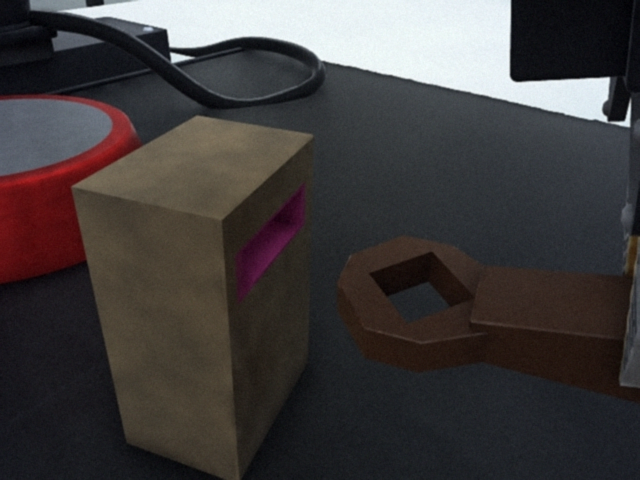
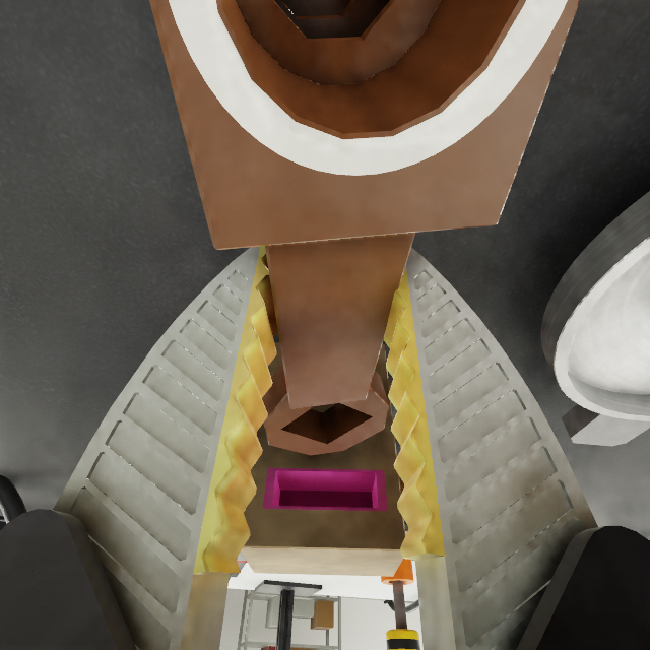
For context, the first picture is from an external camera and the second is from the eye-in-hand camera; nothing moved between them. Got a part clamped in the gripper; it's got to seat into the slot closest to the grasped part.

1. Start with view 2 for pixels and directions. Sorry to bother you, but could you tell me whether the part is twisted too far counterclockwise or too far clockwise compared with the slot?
Counterclockwise
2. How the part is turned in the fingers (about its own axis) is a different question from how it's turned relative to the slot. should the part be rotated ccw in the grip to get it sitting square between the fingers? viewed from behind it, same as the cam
no
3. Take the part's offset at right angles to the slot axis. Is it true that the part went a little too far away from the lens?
Yes
